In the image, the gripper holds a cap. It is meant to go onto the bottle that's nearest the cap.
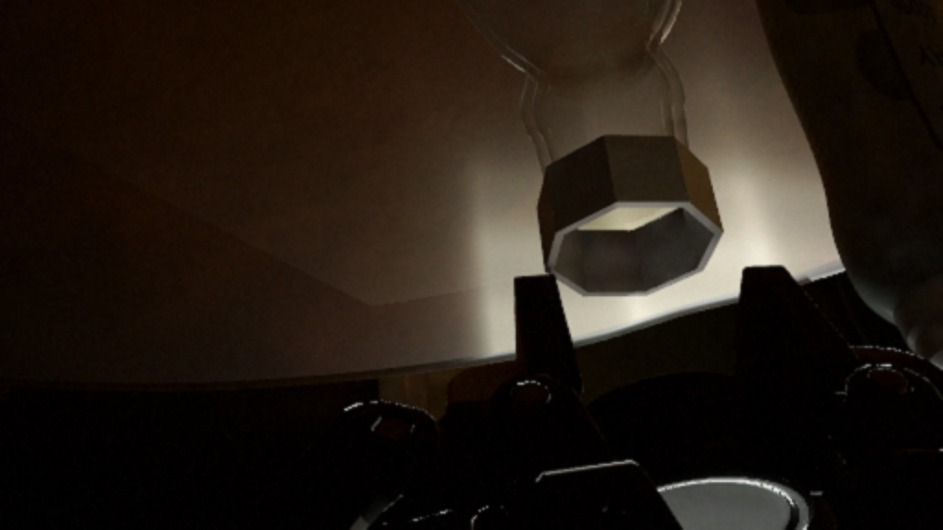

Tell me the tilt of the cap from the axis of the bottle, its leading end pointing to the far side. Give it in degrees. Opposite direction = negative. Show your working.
Leading end at (668, 433)
10 mm back along its center line: (681, 490)
If it were straight, that would be at (680, 494)
The difference has a component of 3.1 px to the near side
At about 2.17 px/mm, that's 3.1 / 2.17 = 1.4 mm
Its back end leans asin(1.4 / 10) = 8° that way, so its leading end points to the far side
=> 8

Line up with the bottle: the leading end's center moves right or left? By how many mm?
left, 0.2 mm

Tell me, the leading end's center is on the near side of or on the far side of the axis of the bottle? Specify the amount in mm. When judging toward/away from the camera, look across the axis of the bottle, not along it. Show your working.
Leading end at (668, 433), bottle at (633, 252)
Gap along the axis ≈ 29.8 mm
Pushed straight on, it lands at (638, 274)
Its miss has a component of 22.5 px to the far side
Scale that way ≈ 3.08 px/mm
Offset = 22.5 / 3.08 = 7.3 mm
=> far side, 7.3 mm

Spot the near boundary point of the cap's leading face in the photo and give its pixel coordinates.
(656, 371)

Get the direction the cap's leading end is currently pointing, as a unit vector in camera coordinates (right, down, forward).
[-0.06, -0.75, 0.66]

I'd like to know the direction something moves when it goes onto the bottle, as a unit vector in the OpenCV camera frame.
[-0.07, -0.84, 0.55]
